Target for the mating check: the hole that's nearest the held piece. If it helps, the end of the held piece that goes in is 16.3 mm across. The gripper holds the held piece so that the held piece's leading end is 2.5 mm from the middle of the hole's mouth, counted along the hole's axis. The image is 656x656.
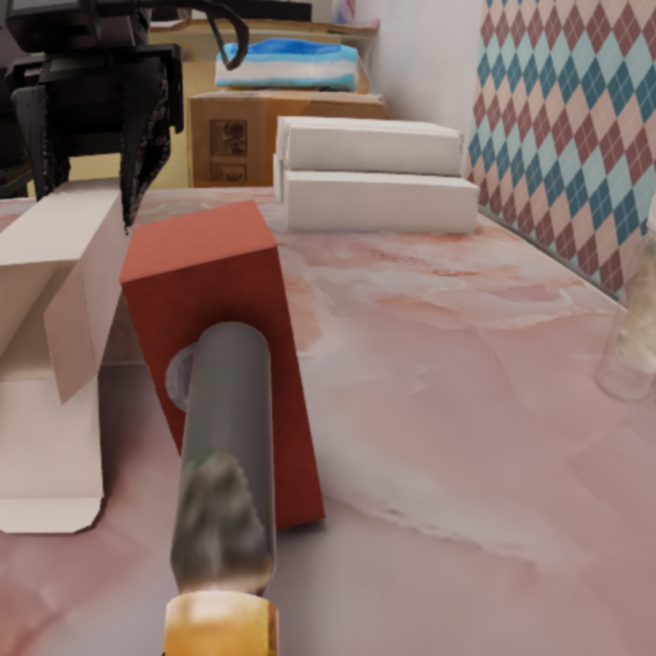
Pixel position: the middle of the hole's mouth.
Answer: [212, 380]
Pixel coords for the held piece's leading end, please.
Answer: [232, 349]
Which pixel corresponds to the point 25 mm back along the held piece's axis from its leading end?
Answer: [227, 438]
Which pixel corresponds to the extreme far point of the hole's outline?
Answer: [217, 411]
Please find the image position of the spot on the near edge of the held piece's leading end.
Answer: [227, 320]
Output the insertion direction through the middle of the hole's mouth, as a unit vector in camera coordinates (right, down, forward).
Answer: [-0.15, -0.45, 0.88]
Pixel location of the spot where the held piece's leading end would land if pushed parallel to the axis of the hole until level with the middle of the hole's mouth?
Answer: [231, 344]
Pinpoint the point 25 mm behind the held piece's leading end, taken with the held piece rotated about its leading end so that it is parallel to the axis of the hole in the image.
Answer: [244, 417]
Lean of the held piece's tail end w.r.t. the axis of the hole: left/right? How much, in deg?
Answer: 8° left
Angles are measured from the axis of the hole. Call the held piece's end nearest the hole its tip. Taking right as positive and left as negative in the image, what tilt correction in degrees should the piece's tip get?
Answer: -8°
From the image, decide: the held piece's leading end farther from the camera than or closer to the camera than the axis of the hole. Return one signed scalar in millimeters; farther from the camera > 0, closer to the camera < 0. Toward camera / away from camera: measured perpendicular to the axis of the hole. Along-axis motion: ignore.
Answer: -8.9
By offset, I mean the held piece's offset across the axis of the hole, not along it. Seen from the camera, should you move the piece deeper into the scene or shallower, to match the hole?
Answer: Deeper
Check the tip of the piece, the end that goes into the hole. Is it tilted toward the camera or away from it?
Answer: Toward the camera
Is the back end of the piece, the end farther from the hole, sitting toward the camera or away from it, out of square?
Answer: Away from it
